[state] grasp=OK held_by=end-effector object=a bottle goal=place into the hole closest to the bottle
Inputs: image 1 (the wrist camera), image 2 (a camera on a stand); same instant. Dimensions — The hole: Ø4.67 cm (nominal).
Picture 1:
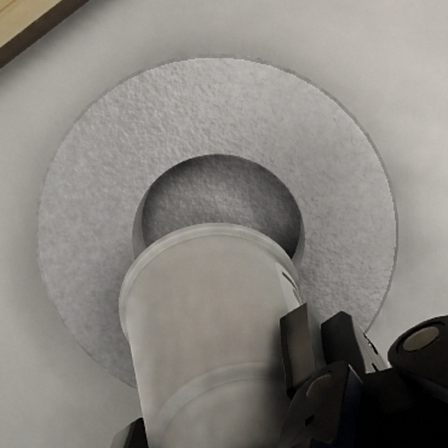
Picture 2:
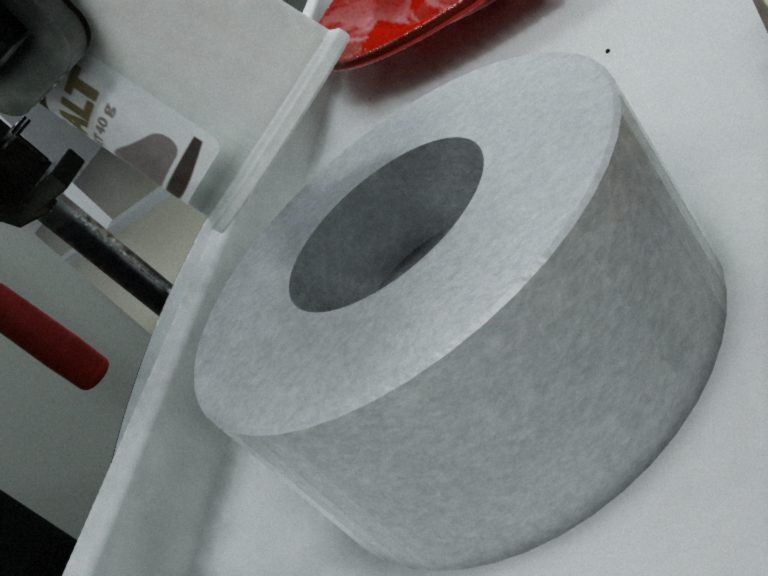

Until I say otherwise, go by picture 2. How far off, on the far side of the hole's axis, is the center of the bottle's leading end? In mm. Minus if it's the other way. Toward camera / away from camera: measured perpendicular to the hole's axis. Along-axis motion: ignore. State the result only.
10.3
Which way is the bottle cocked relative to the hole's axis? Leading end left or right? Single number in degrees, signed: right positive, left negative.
15
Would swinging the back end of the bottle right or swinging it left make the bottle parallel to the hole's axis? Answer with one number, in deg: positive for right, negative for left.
15
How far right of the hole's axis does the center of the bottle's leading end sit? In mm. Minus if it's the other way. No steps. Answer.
-3.4
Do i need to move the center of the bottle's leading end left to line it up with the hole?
No
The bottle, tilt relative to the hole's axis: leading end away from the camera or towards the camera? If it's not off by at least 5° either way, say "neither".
Towards
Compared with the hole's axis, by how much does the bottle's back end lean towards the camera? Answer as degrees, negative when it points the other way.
-12
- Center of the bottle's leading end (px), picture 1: (211, 301)
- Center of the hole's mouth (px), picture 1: (219, 240)
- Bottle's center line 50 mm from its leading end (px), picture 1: (240, 439)
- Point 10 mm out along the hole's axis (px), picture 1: (217, 248)
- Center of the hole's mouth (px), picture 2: (381, 220)
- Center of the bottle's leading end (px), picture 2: (285, 136)
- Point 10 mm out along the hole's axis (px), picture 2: (349, 183)
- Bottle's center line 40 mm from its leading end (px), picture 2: (97, 9)
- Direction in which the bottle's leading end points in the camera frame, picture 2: [0.82, 0.52, 0.24]
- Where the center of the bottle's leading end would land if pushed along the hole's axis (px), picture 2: (355, 216)
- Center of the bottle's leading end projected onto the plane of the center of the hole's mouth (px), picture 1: (214, 278)
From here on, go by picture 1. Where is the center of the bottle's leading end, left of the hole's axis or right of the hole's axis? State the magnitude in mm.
Left, 1.4 mm
